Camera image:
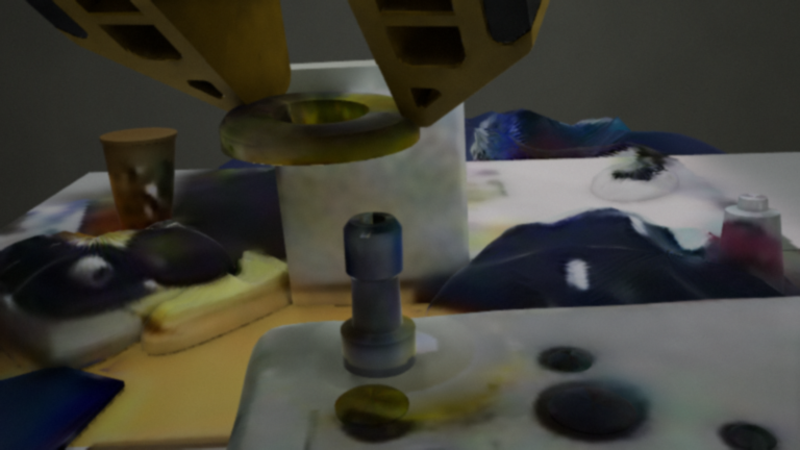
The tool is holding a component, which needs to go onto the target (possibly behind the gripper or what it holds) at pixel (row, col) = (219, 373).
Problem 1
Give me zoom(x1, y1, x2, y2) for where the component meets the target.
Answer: zoom(180, 50, 460, 330)
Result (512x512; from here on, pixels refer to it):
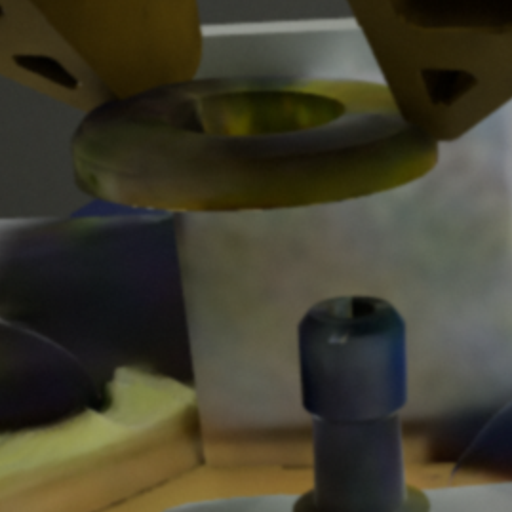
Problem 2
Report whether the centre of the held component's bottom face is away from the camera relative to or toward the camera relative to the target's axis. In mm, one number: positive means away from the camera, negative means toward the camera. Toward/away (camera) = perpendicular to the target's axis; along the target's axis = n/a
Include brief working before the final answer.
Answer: Lower end at [257, 165], target at [352, 309]
Gap along the axis ≈ 15.1 mm
Pushed straight on, it lands at [266, 307]
Its miss has a component of 6.3 px away from the camera
Scale that way ≈ 2.83 px/mm
Offset = 6.3 / 2.83 = 2.2 mm
Answer: 2.2
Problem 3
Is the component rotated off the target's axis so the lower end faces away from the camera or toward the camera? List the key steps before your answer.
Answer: Lower end at [257, 165]
10 mm back along its center line: [250, 66]
If it were straight, that would be at [251, 66]
The difference has a component of 0.4 px toward the camera
At about 1.36 px/mm, that's 0.4 / 1.36 = 0.3 mm
Its rear end leans asin(0.3 / 10) = 2° that way, so its lower end points away from the camera
Answer: Away
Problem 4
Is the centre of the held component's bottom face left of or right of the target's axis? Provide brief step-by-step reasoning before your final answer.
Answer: Lower end at [257, 165], target at [352, 309]
Gap along the axis ≈ 15.1 mm
Pushed straight on, it lands at [266, 307]
Its miss has a component of 86.1 px left
Scale that way ≈ 9.63 px/mm
Offset = 86.1 / 9.63 = 8.9 mm
Answer: Left
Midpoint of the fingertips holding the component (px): [304, 101]
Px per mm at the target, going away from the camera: 2.9
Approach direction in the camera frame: [0.03, 0.95, 0.30]
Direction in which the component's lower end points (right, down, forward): [0.03, 0.94, 0.34]
